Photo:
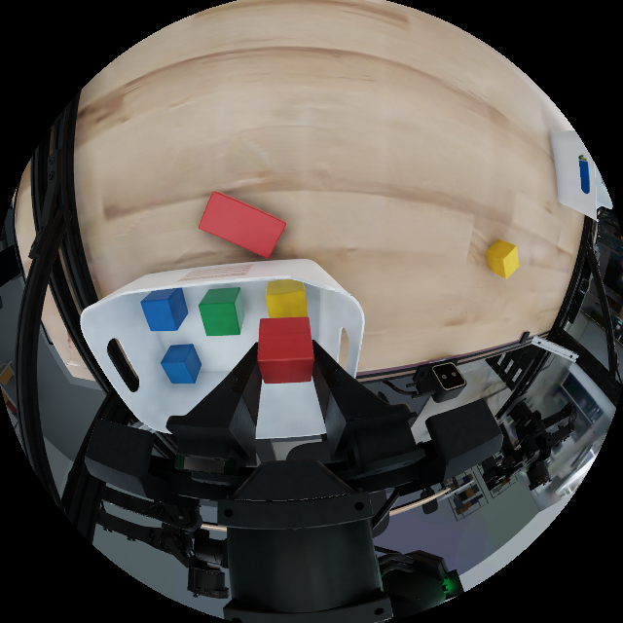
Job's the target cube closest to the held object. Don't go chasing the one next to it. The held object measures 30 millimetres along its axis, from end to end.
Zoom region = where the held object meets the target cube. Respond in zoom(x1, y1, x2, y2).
zoom(240, 280, 380, 420)
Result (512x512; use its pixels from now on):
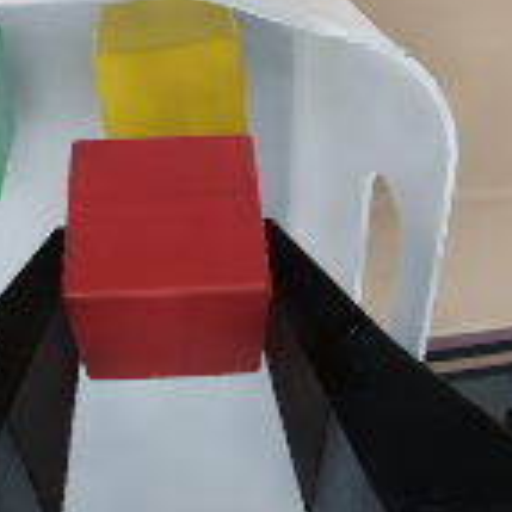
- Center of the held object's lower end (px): (164, 189)
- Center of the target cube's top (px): (173, 113)
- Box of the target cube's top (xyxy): [88, 37, 252, 182]
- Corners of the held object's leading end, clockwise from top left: (69, 137), (252, 130), (245, 233), (89, 240)
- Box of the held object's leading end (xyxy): [69, 130, 252, 240]
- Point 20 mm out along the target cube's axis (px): (176, 166)
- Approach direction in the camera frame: [-0.12, -0.49, 0.86]
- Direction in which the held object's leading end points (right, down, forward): [-0.10, -0.73, 0.67]
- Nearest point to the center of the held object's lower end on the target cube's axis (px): (178, 189)
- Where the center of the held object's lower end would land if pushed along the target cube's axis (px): (161, 113)
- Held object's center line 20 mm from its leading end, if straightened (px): (167, 262)

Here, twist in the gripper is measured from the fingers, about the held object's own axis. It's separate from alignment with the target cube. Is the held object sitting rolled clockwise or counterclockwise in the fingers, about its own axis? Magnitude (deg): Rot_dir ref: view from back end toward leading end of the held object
1 degree clockwise

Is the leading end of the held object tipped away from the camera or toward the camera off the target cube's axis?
Toward

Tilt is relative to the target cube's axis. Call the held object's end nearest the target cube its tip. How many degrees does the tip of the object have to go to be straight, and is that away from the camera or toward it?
18°, away from the camera

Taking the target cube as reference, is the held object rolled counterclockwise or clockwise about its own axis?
Clockwise

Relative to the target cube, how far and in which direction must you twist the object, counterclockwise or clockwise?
Twist it 5° counterclockwise.

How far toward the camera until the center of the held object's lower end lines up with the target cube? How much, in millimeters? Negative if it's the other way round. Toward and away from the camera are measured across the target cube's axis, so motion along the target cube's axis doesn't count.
-0.1
